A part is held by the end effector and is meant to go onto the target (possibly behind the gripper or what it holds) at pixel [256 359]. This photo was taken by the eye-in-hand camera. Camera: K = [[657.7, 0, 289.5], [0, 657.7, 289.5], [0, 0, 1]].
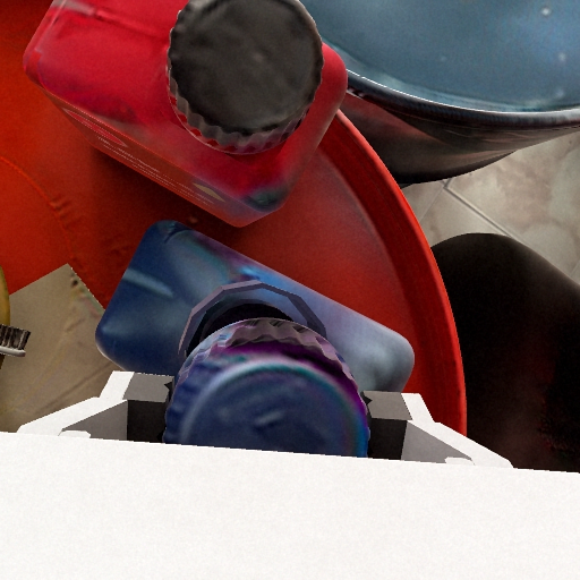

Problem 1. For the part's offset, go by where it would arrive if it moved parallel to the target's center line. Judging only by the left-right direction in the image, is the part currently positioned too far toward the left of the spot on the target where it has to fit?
No
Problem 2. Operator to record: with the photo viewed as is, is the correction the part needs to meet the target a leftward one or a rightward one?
Leftward
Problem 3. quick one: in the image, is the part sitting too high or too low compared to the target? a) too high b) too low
b
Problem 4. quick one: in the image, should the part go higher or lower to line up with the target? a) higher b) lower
a
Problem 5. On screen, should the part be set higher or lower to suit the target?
higher
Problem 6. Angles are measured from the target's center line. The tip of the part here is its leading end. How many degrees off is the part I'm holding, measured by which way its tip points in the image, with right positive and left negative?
5.0°
